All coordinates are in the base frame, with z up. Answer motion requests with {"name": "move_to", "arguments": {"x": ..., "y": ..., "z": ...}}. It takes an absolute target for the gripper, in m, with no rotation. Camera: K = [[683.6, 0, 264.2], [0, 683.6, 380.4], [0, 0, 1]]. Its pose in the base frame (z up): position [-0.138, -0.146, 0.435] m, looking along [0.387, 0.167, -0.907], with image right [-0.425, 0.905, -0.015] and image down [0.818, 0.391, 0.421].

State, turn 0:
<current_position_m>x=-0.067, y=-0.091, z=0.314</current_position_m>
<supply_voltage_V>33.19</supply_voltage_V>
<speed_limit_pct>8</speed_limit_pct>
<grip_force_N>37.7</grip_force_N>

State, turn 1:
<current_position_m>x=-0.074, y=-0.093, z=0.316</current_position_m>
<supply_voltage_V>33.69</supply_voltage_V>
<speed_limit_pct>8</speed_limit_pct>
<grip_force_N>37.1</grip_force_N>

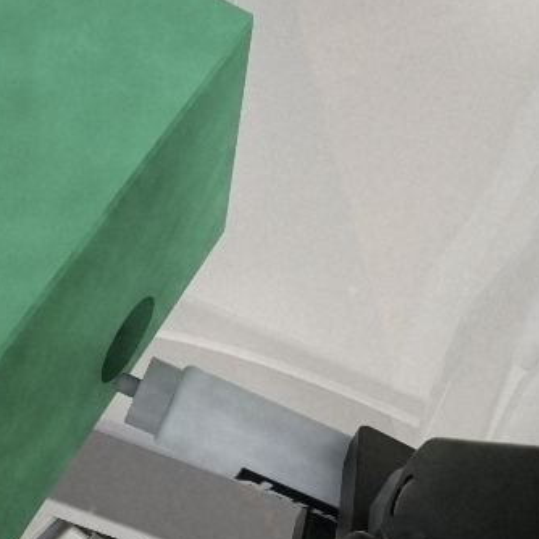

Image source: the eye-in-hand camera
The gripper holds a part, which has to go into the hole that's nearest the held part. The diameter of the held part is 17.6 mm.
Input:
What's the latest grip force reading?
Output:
37.1 N

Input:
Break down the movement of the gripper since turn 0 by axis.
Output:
x=-0.007, y=-0.002, z=0.002
